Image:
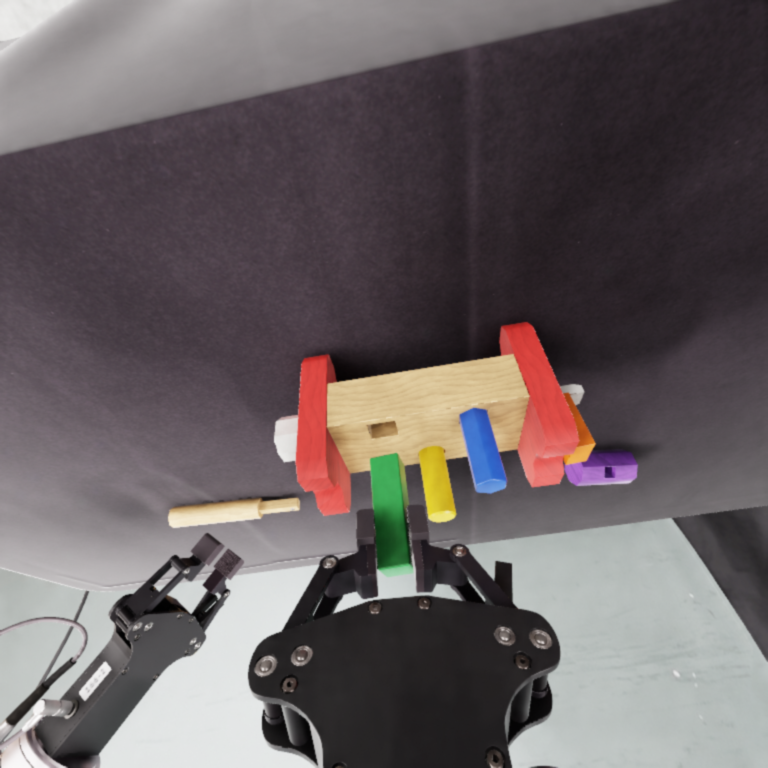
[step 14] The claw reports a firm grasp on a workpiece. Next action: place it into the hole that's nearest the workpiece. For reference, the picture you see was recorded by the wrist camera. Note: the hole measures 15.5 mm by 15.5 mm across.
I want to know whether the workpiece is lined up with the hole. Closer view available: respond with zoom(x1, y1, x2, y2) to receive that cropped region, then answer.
zoom(300, 360, 500, 560)
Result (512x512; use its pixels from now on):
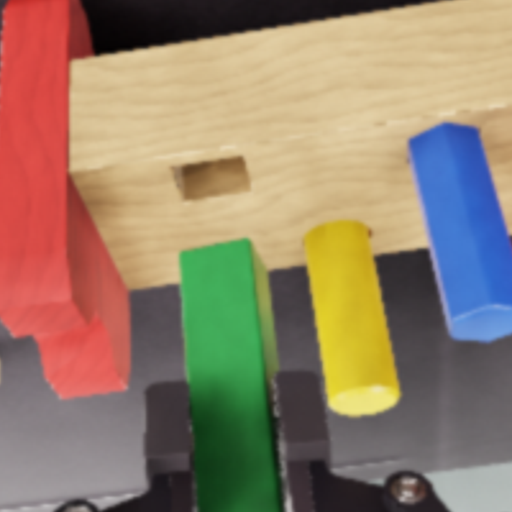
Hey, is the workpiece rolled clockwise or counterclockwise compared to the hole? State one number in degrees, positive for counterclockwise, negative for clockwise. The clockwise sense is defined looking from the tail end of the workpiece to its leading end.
7
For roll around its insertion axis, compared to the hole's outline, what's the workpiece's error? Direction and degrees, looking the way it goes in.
Counterclockwise 7°
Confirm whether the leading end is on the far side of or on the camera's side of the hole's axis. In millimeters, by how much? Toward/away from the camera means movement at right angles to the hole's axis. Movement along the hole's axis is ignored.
2.4 mm to the camera's side
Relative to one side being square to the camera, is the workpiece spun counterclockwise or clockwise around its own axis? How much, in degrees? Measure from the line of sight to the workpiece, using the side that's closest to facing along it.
13 deg counterclockwise
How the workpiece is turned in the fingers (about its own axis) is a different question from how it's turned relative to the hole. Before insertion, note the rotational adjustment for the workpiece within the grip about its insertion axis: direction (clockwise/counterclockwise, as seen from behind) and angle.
Clockwise, 14°
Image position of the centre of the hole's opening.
x=213, y=180
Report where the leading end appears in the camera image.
x=223, y=258
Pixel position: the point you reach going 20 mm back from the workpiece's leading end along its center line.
x=232, y=352
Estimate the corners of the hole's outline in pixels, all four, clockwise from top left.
x=171, y=167, x=244, y=156, x=253, y=193, x=184, y=203
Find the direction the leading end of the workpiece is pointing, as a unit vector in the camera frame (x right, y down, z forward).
[-0.08, -0.77, 0.63]
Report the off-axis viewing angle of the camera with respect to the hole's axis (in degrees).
58
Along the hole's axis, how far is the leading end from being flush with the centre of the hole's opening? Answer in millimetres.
20.0 mm
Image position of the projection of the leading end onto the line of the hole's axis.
x=221, y=263
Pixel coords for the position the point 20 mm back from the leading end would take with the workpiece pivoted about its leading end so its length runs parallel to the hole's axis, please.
x=232, y=352
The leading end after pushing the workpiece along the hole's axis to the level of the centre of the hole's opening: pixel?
x=215, y=174
